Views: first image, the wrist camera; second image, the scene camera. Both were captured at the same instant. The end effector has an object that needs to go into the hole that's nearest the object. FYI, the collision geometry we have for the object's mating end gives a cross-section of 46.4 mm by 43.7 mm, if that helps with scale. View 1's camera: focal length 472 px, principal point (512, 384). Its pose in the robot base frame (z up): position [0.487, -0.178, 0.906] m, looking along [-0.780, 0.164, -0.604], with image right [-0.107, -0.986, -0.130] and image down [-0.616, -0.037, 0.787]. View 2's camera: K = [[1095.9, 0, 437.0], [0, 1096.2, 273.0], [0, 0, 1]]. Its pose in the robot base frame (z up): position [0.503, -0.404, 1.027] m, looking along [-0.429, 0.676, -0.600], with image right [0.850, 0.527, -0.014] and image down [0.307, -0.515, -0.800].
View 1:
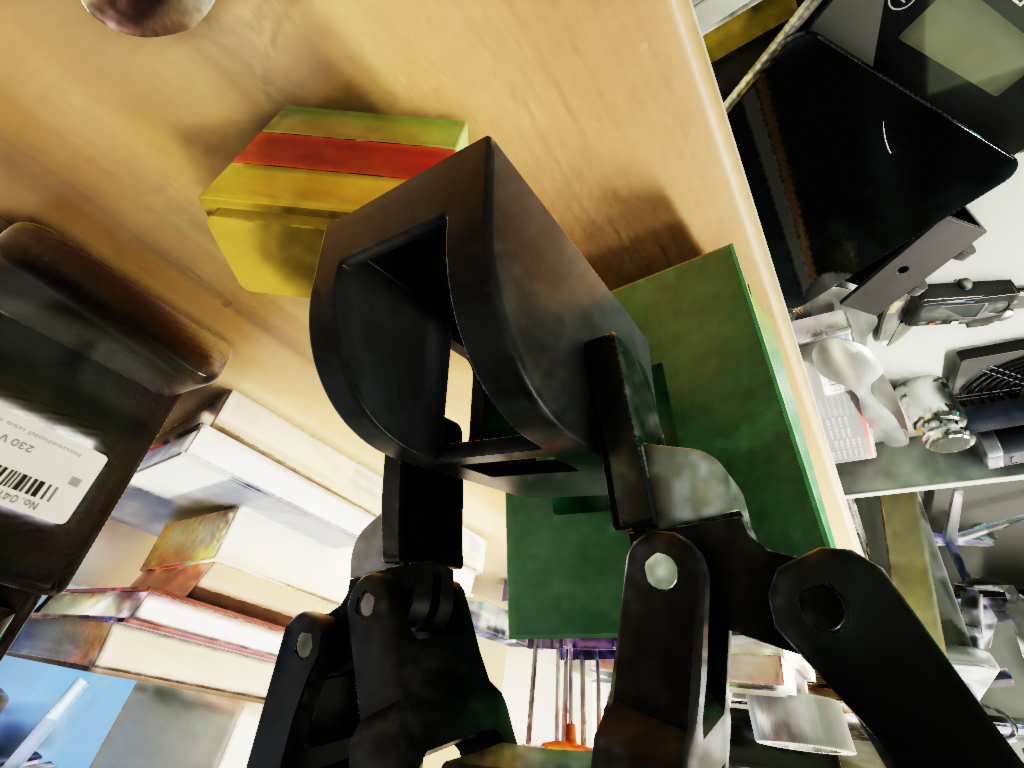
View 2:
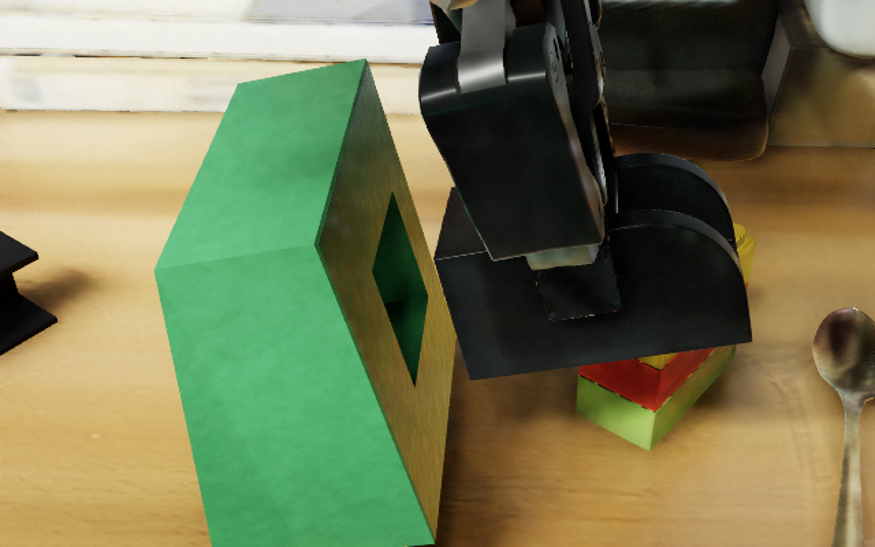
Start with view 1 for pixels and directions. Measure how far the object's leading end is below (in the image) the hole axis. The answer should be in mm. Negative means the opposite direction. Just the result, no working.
0
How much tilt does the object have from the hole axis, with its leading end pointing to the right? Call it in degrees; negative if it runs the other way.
-1
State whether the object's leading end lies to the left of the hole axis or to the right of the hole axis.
right
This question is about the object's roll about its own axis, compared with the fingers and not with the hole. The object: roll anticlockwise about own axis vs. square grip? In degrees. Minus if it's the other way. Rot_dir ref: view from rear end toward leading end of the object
-5
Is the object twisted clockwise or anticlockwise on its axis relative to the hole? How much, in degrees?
clockwise, 3°
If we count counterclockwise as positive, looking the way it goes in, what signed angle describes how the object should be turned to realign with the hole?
3°
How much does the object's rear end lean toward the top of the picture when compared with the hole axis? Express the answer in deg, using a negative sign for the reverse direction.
0
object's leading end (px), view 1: (586, 424)
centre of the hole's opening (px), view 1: (607, 442)
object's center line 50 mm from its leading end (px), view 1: (491, 354)
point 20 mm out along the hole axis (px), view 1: (580, 423)
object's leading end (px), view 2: (458, 279)
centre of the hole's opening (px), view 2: (402, 285)
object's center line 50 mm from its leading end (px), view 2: (624, 256)
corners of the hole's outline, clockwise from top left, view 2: (390, 182), (428, 296), (415, 390), (372, 272)
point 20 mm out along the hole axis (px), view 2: (466, 276)
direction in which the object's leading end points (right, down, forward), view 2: [-0.96, 0.13, 0.23]
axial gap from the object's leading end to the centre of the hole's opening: 18 mm
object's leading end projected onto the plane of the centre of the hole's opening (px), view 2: (402, 287)
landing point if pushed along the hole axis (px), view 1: (609, 441)
